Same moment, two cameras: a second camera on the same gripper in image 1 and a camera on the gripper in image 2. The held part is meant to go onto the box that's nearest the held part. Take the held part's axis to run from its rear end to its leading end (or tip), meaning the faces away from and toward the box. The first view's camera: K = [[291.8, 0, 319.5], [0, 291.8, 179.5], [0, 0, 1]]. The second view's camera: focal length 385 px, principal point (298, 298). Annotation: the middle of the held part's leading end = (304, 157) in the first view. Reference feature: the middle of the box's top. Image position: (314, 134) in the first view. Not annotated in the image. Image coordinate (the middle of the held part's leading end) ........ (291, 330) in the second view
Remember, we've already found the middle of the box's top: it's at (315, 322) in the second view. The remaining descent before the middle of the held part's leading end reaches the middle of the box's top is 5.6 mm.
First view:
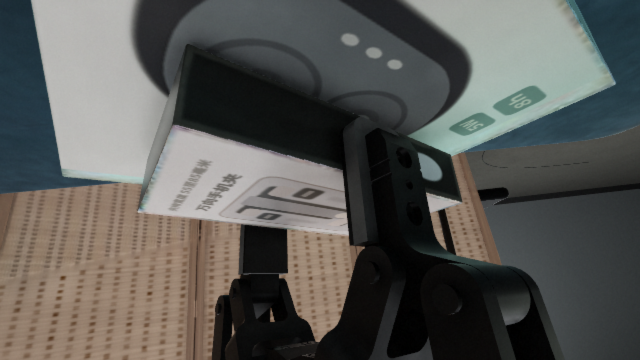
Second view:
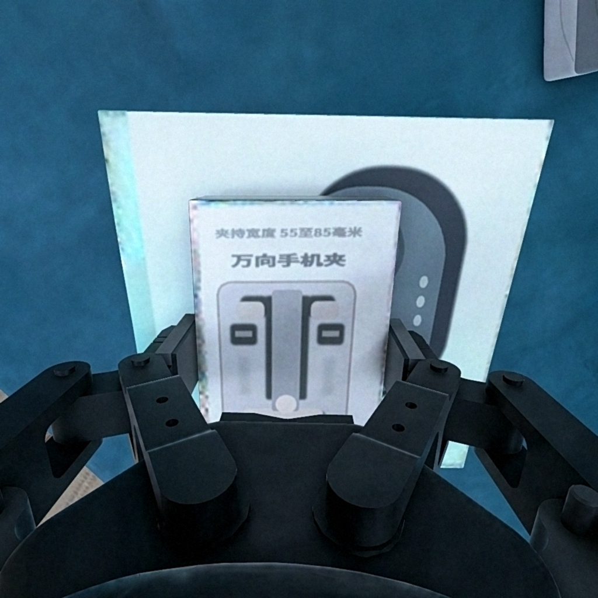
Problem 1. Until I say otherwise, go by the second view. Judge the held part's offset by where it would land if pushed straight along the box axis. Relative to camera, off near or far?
Far
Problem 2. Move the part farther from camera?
No
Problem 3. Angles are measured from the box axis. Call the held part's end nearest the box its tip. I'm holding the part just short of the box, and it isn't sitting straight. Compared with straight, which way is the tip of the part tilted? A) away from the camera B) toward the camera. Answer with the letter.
A
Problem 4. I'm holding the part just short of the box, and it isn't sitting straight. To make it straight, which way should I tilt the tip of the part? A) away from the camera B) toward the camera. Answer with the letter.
B
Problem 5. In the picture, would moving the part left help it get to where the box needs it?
No
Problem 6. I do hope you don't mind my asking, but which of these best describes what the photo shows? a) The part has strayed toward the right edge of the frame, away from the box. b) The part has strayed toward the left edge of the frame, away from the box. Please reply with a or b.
b
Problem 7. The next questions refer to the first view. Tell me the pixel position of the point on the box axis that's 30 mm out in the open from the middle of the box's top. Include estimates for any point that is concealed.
(323, 205)
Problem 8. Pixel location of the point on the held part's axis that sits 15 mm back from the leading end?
(305, 189)
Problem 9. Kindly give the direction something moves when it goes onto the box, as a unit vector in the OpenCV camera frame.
[-0.11, -0.93, 0.34]
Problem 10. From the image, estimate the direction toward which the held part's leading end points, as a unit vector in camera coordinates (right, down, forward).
[-0.05, -0.92, 0.38]
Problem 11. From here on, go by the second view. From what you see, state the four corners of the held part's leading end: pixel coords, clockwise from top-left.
(199, 193), (387, 196), (365, 441), (215, 438)
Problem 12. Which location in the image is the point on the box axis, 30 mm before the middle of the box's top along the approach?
(318, 359)
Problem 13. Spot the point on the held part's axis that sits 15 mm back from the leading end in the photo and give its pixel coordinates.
(290, 346)
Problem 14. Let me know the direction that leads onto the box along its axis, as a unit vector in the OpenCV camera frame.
[0.01, -0.39, 0.92]
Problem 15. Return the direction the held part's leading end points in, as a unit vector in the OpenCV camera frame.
[0.01, -0.32, 0.95]
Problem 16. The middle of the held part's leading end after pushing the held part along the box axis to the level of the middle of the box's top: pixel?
(292, 324)
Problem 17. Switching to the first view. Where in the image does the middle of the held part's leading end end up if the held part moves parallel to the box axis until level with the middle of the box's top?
(303, 145)
